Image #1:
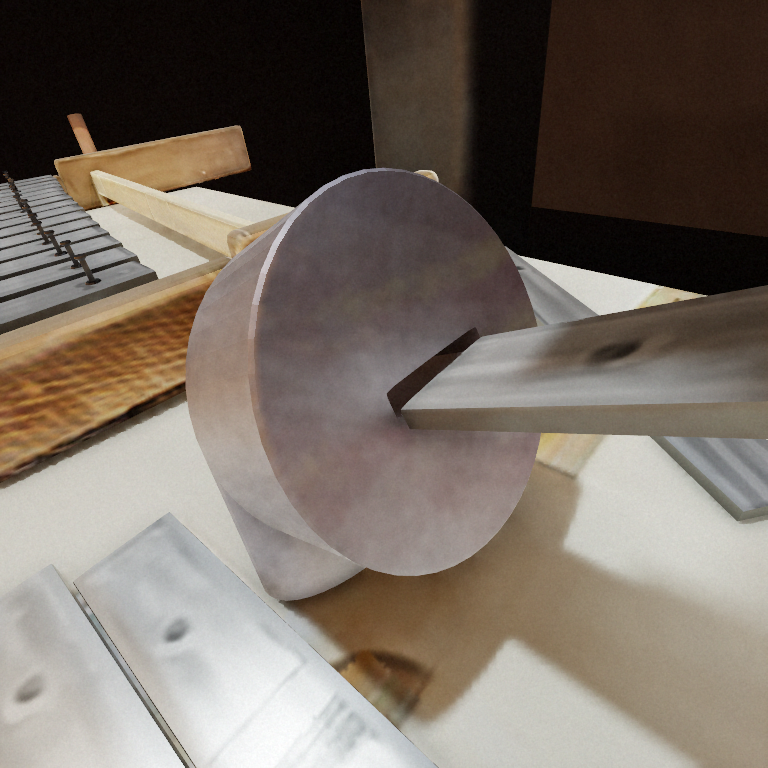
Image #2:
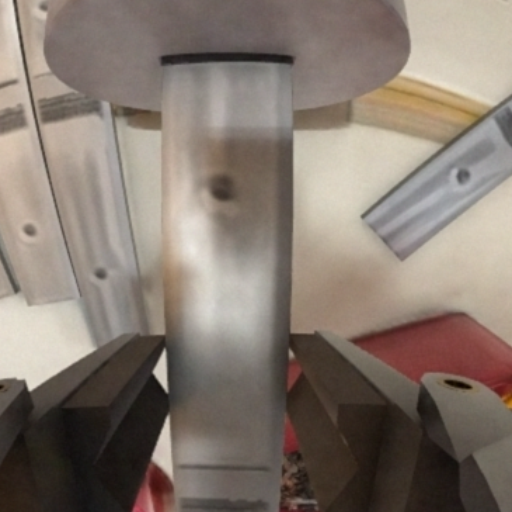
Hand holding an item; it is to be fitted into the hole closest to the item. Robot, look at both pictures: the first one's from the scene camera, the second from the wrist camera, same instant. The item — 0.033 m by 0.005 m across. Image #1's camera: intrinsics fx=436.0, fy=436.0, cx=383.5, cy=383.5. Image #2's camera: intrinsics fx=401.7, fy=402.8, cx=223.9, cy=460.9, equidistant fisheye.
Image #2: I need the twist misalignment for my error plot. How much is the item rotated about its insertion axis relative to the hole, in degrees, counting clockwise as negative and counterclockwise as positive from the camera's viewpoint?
3°

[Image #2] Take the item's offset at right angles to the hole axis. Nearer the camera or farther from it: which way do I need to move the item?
Nearer the camera.

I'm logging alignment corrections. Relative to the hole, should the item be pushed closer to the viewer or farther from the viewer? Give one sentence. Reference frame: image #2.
It should be pushed closer to the viewer.

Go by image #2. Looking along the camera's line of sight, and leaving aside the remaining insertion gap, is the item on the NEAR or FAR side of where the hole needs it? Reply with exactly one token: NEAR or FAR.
FAR
